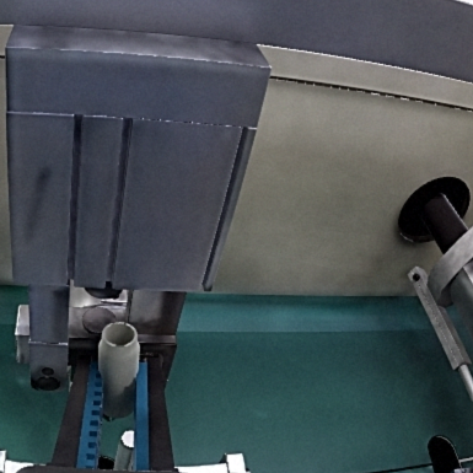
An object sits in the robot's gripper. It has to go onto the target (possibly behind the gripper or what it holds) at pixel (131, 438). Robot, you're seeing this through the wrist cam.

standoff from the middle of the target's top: 20.5 mm
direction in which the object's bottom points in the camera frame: [-0.01, 0.83, 0.56]
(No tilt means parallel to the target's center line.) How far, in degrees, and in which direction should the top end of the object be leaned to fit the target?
5° to the right
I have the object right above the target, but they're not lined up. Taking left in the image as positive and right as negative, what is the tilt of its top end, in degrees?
5°
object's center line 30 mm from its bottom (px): (119, 335)
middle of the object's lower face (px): (117, 404)
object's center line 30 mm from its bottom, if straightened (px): (127, 345)
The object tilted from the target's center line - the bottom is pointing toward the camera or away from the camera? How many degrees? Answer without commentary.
toward, 5°
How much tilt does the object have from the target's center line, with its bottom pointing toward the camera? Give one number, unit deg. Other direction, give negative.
5
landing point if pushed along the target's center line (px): (111, 436)
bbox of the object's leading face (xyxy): [98, 390, 135, 419]
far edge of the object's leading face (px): (120, 390)
